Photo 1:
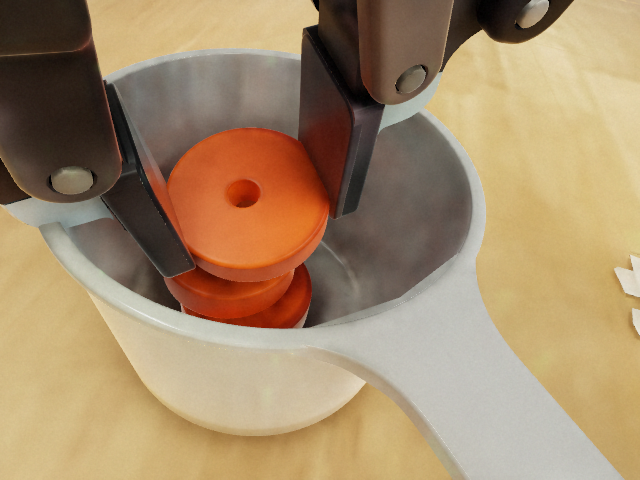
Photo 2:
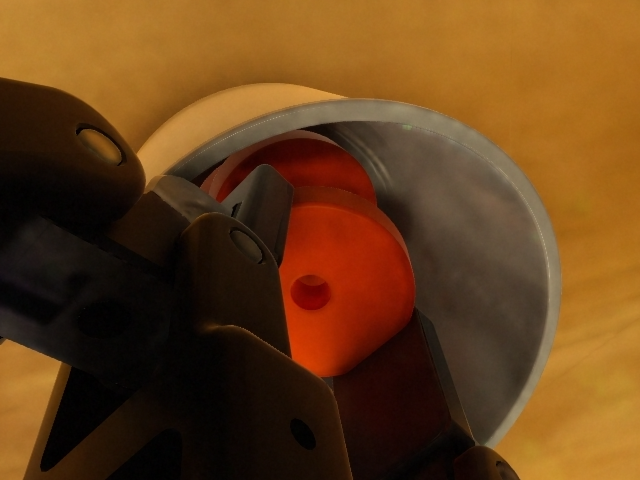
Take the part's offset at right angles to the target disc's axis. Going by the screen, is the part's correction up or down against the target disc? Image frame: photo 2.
The correction is up on the screen.
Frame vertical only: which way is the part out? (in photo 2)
Toward the bottom
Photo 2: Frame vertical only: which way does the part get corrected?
Toward the top
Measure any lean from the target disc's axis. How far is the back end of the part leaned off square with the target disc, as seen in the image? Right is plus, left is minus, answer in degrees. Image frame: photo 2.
-18°
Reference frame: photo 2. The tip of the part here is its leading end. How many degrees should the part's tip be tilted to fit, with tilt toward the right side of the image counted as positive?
-18°
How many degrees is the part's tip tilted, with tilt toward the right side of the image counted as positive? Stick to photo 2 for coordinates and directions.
18°
